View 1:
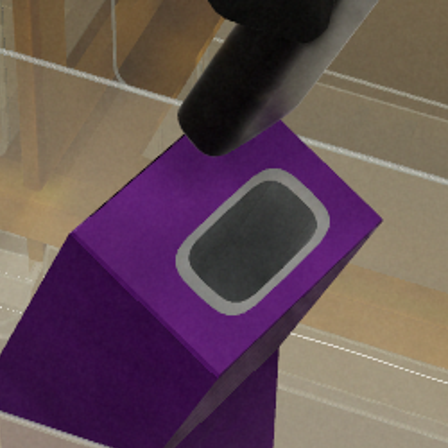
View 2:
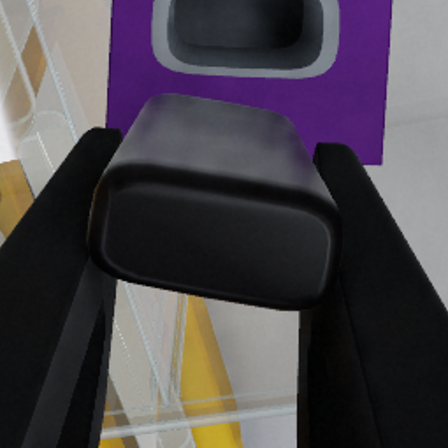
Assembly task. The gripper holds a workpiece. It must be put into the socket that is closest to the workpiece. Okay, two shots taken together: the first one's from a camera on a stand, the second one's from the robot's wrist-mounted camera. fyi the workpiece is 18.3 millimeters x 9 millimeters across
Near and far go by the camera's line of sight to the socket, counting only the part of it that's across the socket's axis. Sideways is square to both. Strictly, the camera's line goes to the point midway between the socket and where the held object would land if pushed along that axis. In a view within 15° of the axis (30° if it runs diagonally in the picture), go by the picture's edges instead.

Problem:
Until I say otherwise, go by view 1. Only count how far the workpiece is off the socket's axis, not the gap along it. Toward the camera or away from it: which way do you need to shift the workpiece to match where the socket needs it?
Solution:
Toward
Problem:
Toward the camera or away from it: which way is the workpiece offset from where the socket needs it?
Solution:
Away
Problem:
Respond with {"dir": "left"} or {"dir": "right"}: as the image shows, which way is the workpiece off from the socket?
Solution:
{"dir": "left"}
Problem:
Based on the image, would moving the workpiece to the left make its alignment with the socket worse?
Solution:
Yes
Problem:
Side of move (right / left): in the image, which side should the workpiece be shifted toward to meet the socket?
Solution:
Right
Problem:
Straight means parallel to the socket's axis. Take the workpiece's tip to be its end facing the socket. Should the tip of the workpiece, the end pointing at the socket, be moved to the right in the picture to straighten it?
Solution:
Yes
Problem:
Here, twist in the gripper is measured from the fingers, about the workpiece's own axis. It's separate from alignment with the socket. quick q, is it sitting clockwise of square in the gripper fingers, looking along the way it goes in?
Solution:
yes
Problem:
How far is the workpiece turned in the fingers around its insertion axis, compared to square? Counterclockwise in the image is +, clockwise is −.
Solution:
-6.8°
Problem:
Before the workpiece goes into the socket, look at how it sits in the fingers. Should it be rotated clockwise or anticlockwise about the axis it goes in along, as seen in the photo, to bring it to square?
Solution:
It should be rotated anticlockwise.
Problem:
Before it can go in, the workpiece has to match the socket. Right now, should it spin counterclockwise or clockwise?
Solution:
counterclockwise
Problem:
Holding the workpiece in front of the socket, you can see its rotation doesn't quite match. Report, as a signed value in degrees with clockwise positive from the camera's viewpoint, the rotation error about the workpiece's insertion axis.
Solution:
+7.4 degrees
